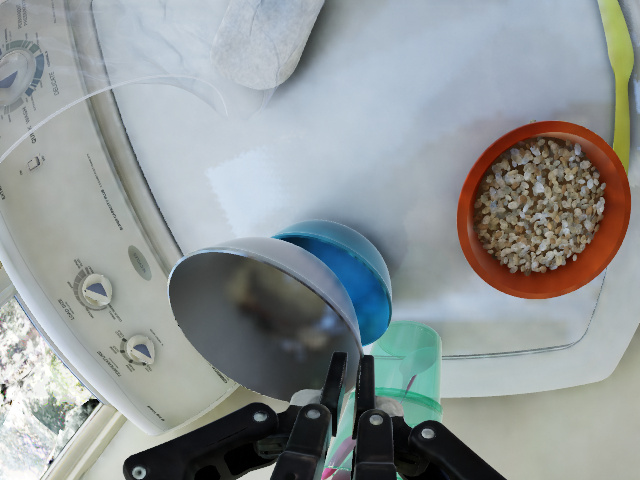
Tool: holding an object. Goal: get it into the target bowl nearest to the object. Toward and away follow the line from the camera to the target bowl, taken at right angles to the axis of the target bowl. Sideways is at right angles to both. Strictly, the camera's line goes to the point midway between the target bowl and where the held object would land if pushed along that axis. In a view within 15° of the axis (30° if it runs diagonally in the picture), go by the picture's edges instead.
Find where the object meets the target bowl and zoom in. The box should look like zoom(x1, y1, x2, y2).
zoom(210, 120, 480, 390)
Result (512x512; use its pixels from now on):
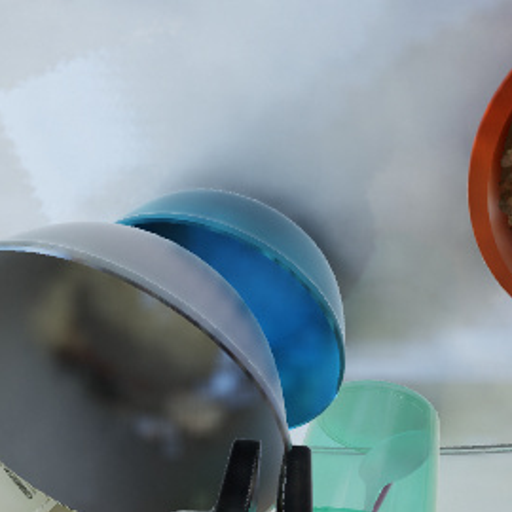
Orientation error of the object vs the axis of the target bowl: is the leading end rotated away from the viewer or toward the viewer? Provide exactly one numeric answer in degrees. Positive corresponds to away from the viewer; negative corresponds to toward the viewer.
6
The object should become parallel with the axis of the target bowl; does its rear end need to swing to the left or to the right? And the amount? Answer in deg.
Left, 1°
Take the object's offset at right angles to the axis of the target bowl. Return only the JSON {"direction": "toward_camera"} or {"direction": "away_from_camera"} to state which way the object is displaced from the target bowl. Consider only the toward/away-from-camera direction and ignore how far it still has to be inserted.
{"direction": "toward_camera"}
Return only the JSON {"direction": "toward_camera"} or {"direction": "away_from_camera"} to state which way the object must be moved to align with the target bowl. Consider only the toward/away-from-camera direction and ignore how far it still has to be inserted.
{"direction": "away_from_camera"}
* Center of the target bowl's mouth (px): x=198, y=343
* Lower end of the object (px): x=145, y=322
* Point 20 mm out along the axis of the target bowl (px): x=178, y=380
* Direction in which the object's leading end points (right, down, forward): [0.28, -0.45, 0.85]
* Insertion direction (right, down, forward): [0.34, -0.51, 0.79]
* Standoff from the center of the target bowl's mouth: 11.0 mm
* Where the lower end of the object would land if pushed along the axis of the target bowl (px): x=158, y=303
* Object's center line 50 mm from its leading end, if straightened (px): x=75, y=427
